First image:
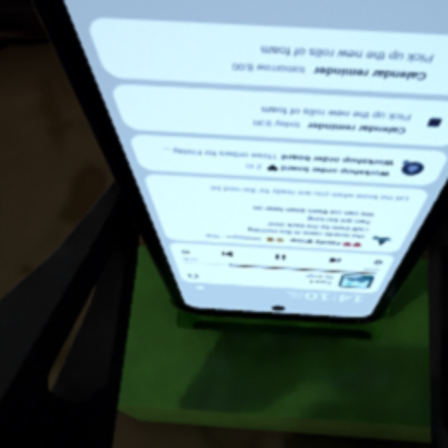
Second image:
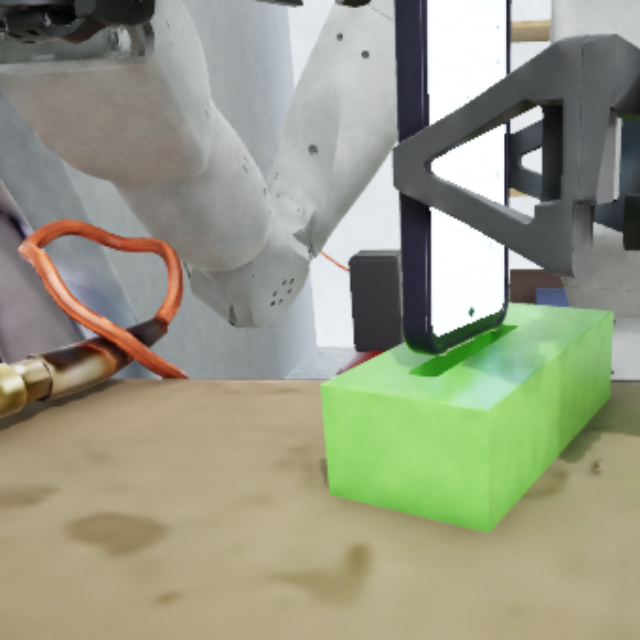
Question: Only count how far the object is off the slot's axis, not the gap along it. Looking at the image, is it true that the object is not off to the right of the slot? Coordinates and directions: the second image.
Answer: Yes
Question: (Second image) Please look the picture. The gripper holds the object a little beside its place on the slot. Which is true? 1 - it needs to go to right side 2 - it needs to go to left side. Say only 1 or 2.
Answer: 1
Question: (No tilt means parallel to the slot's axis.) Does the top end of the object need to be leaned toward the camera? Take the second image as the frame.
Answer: Yes
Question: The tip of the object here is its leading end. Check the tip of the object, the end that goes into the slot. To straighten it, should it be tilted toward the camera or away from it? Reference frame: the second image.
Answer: Away from it
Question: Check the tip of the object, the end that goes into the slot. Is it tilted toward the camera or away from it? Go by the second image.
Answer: Toward the camera
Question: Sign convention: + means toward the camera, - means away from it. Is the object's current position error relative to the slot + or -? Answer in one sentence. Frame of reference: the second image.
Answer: The error is -.
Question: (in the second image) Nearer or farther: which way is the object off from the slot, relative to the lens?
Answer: Farther
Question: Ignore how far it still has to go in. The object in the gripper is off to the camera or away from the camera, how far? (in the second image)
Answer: Away from the camera, 1.3 mm.
